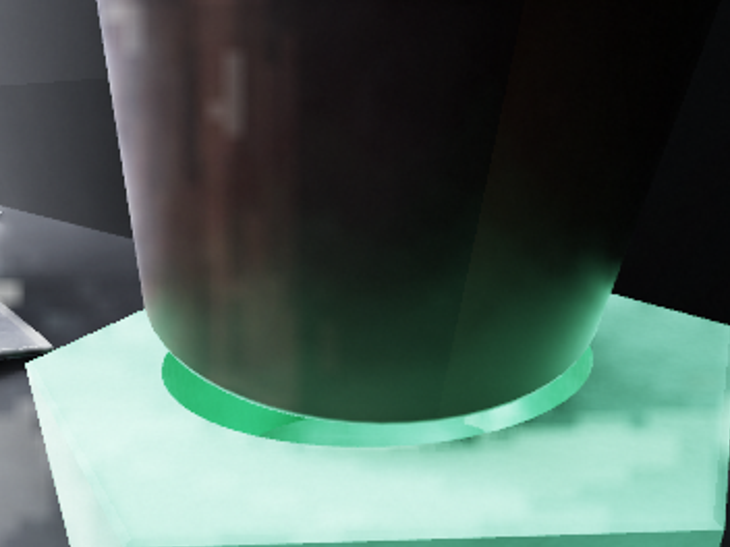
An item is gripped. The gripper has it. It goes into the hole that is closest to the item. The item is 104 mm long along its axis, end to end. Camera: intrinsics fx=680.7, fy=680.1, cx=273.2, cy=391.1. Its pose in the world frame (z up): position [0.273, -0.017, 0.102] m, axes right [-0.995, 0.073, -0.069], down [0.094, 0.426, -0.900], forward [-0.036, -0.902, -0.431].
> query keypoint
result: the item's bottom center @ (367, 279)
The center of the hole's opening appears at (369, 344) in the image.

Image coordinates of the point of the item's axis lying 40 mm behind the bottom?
(389, 53)

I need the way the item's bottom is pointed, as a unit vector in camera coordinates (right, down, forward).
[0.00, 0.76, 0.66]

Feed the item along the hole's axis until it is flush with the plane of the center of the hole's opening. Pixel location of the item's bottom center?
(367, 354)

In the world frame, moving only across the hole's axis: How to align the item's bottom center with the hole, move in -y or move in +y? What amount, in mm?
-y, 5.1 mm

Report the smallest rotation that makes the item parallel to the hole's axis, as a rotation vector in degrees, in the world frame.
[16, 2, 0]

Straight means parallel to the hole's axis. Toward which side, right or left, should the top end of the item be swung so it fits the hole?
left

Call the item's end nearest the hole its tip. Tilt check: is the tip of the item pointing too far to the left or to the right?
left

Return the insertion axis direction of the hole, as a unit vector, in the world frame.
[0.00, 0.00, -1.00]

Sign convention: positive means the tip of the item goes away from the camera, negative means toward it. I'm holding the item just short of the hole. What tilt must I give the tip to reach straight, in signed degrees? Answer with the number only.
-14.8

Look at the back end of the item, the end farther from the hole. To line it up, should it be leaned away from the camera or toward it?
Away

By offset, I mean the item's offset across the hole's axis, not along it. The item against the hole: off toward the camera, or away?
toward the camera

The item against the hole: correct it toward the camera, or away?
away

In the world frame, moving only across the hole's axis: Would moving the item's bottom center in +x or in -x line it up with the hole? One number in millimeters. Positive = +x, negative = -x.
-1.4

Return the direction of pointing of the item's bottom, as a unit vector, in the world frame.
[0.04, -0.27, -0.96]
